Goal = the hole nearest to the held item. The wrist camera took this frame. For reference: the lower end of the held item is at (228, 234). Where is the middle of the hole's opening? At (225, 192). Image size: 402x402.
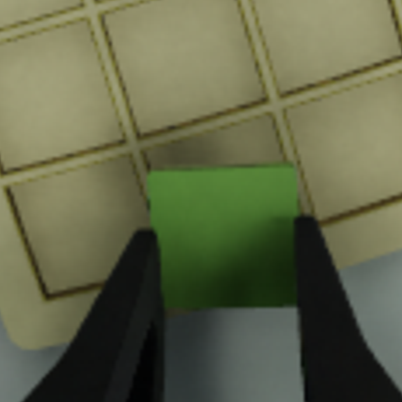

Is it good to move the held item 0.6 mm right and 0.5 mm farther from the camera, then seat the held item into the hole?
Not yet. Swing the held item's rear end 10 deg right and 5 deg farther from the camera, pivoting on its leading end. Twist it 12 deg counterclockwise, as seen from its rear end. Then make that move, and push it straight in.

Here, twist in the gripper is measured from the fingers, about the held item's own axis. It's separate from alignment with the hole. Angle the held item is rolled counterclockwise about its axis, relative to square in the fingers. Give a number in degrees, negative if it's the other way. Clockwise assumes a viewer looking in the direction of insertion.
1
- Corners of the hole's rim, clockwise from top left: (142, 151), (271, 113), (306, 230), (180, 266)
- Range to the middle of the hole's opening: 18.0 cm
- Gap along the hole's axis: 26.9 mm
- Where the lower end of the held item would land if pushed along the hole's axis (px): (222, 190)
